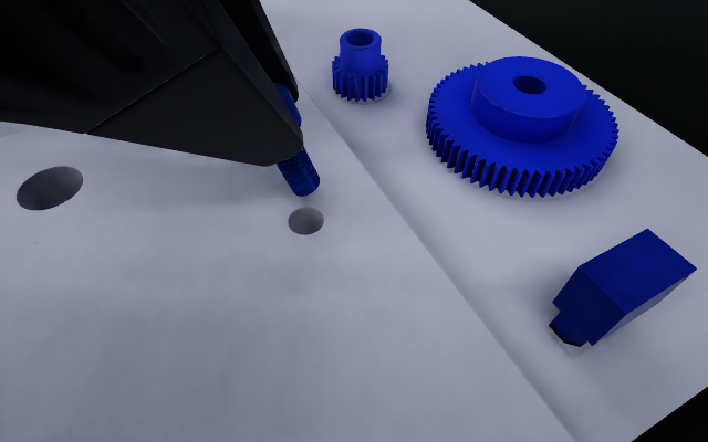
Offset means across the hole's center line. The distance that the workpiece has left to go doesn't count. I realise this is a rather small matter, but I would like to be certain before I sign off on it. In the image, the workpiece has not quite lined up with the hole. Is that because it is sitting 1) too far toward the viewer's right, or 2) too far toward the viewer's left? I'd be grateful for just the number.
1
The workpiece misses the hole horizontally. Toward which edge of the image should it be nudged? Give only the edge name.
left
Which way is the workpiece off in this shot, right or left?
It's off to the right.
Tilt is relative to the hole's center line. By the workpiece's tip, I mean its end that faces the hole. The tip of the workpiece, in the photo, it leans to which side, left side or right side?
right
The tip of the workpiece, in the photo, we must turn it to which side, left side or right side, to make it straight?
left
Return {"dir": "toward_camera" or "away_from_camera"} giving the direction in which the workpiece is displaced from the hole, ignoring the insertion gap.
{"dir": "away_from_camera"}
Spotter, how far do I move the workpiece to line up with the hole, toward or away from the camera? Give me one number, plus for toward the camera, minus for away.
+8.5 mm
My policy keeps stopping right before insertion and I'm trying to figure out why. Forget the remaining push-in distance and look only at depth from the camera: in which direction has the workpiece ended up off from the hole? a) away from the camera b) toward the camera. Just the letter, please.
a
